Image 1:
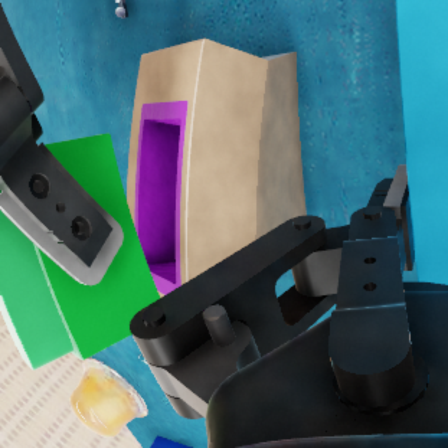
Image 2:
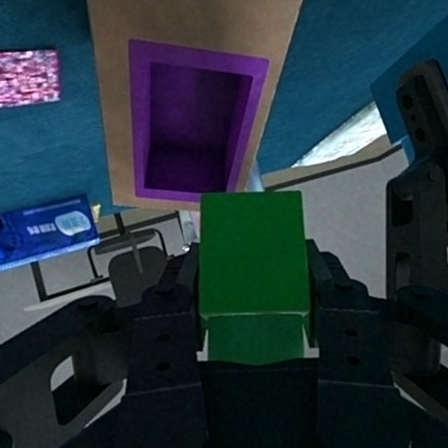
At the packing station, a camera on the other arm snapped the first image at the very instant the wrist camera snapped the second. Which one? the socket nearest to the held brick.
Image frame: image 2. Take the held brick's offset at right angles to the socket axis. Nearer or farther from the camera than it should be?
farther
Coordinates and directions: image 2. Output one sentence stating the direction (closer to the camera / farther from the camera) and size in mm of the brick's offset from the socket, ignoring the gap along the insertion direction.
The brick is 11.7 mm farther from the camera.
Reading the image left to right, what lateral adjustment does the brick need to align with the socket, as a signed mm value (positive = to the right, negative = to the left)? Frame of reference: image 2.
-23.2 mm
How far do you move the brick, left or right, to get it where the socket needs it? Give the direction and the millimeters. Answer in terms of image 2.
23.2 mm left
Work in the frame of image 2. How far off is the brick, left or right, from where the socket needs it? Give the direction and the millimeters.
23.2 mm right
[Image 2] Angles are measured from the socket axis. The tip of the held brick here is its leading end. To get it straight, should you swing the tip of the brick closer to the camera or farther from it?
farther
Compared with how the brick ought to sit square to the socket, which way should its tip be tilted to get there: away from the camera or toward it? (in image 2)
Away from the camera
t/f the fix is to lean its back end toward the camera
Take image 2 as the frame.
true
